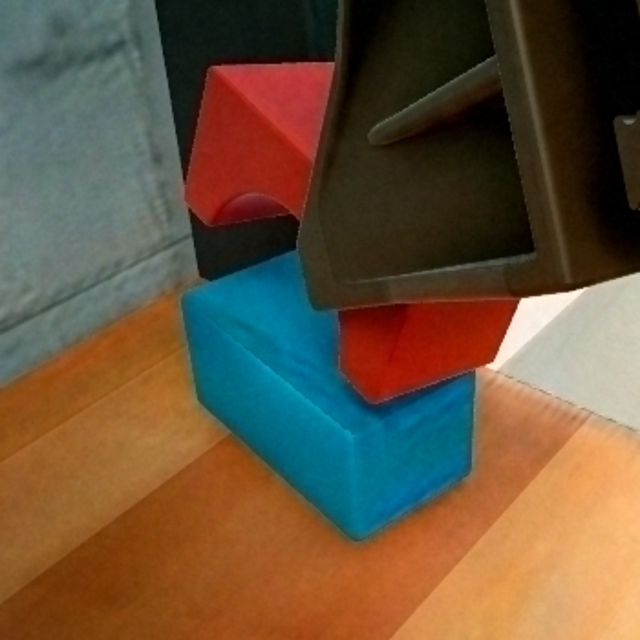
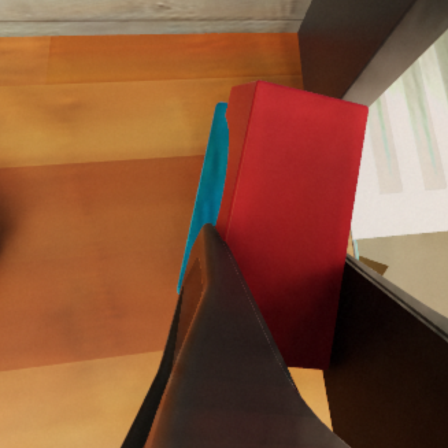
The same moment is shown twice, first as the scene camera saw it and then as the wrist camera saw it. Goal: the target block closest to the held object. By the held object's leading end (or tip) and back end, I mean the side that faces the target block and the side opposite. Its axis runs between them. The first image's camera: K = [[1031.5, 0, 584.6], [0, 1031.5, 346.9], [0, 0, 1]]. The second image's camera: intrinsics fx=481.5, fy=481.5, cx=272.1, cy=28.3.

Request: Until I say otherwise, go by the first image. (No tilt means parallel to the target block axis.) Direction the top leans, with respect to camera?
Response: Toward the camera.
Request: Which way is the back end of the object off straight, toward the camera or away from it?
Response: Toward the camera, by 5°.
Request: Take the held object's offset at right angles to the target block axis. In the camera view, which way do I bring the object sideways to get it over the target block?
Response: To the left
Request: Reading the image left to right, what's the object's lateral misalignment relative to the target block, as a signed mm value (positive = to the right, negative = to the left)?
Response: +3 mm
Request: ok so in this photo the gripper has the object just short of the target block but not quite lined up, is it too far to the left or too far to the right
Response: too far to the right
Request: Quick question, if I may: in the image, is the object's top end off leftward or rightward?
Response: It is off 17° rightward.
